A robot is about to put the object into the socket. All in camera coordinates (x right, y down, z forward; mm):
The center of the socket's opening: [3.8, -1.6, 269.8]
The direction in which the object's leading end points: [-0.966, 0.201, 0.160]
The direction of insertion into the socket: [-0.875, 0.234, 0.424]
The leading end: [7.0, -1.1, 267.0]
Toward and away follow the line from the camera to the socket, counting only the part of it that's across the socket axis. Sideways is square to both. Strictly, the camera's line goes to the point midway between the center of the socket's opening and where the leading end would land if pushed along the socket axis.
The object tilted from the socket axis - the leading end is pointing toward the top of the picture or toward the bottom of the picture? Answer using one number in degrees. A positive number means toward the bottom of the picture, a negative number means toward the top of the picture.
-3.1
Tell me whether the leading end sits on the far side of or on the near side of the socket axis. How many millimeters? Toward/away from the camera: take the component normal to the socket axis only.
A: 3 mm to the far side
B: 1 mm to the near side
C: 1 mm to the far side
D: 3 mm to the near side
B
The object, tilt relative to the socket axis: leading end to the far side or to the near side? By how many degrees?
15.8° to the near side
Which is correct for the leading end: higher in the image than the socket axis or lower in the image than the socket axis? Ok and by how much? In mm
1 mm lower
